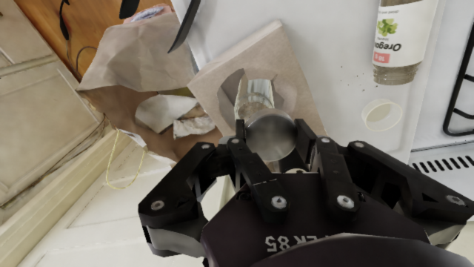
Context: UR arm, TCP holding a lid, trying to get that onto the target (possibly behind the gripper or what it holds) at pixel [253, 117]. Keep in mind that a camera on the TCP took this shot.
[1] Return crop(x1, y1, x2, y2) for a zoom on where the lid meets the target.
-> crop(220, 70, 350, 200)
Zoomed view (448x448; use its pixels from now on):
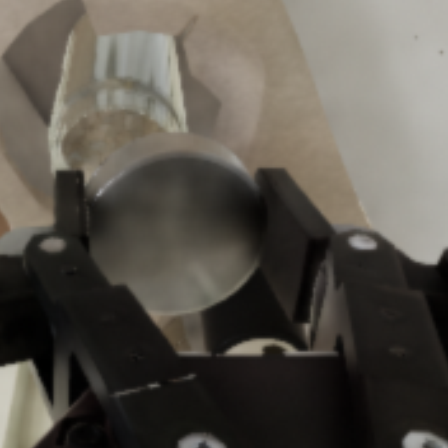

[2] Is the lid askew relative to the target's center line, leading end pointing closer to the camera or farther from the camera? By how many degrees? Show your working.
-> Leading end at (167, 215)
10 mm back along its center line: (173, 233)
If it were straight, that would be at (169, 238)
The difference has a component of 4.7 px closer to the camera
At about 3.36 px/mm, that's 4.7 / 3.36 = 1.4 mm
Its tail end leans asin(1.4 / 10) = 8° that way, so its leading end points farther from the camera
Answer: farther, 8°
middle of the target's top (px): (116, 164)
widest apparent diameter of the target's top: 132 px
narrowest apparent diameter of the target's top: 114 px
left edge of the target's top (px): (50, 166)
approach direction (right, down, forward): [0.09, -0.57, 0.82]
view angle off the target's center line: 30°
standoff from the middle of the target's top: 30.5 mm
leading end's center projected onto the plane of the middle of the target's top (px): (162, 155)
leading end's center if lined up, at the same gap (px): (114, 223)
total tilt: 11°
